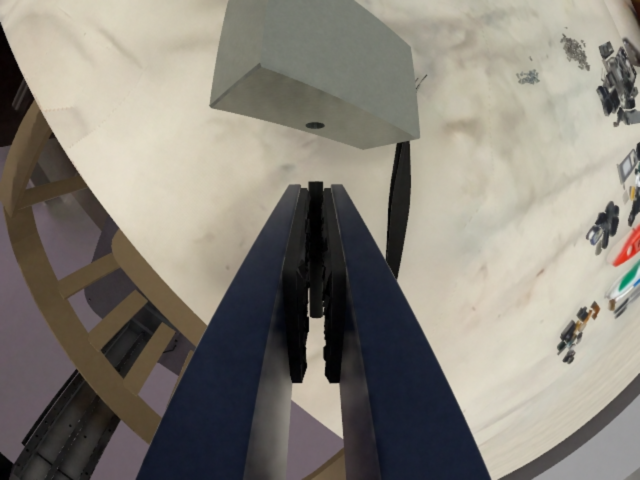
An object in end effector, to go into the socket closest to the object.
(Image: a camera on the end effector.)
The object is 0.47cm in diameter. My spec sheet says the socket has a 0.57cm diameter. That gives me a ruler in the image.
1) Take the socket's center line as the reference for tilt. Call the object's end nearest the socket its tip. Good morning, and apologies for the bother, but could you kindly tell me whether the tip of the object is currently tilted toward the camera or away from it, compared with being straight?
Toward
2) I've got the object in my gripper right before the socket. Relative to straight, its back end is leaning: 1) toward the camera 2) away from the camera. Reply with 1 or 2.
2
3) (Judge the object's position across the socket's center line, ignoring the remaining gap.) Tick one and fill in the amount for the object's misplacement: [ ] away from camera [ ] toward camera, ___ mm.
Away from camera, 8.3 mm
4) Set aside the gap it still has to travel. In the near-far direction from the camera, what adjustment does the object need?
Move it nearer the camera.
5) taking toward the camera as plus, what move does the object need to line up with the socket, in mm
+8.3 mm
